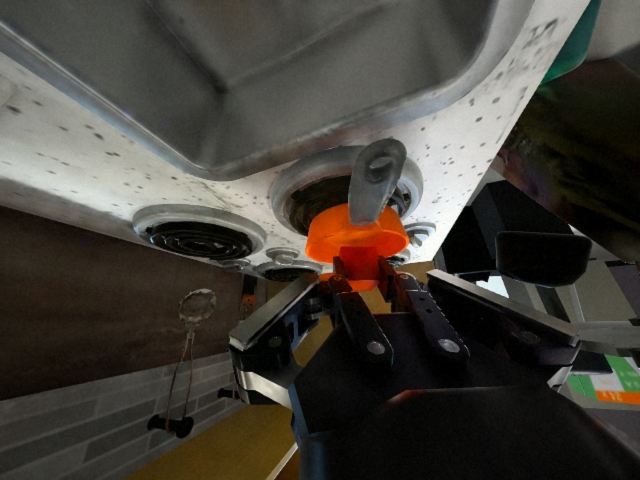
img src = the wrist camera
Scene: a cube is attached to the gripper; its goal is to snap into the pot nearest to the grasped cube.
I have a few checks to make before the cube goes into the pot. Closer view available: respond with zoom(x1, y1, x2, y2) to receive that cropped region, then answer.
zoom(250, 130, 440, 320)
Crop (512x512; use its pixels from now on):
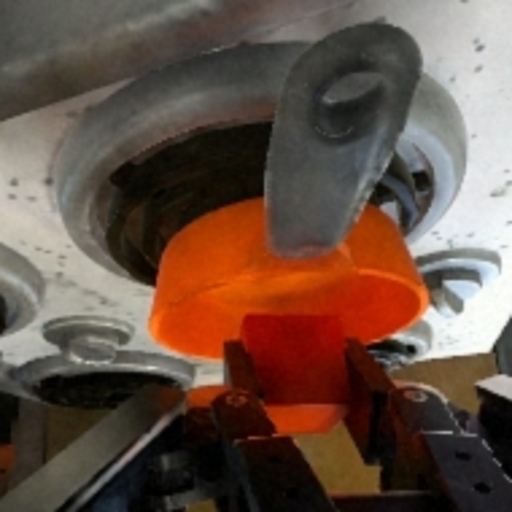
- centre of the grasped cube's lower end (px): (283, 333)
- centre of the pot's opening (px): (284, 325)
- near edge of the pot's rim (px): (279, 275)
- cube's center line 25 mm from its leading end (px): (292, 408)
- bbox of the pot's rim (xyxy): [157, 272, 419, 359]
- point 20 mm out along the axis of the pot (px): (291, 385)
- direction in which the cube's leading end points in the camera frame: [-0.01, -0.87, 0.50]
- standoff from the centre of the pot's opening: 2.9 mm
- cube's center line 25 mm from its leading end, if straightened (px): (292, 411)
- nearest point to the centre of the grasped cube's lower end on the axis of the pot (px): (285, 333)
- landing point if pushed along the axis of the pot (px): (282, 325)
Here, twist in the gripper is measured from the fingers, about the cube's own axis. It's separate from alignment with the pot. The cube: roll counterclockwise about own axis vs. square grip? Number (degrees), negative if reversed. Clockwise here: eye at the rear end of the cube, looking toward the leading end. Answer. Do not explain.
-3
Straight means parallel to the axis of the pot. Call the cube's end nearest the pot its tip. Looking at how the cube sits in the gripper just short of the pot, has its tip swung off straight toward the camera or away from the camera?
Its tip has swung 8° away from the camera.
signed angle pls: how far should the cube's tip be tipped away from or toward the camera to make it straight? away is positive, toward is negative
-8°
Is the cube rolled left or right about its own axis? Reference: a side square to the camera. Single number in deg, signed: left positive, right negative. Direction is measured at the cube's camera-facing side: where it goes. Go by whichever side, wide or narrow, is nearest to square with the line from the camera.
-14
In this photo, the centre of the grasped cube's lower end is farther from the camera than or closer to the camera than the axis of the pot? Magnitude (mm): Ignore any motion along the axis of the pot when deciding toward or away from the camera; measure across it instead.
Unclear from this view: somewhere between 6.0 mm closer and 7.0 mm farther. I'd look again from closer, or from another side.
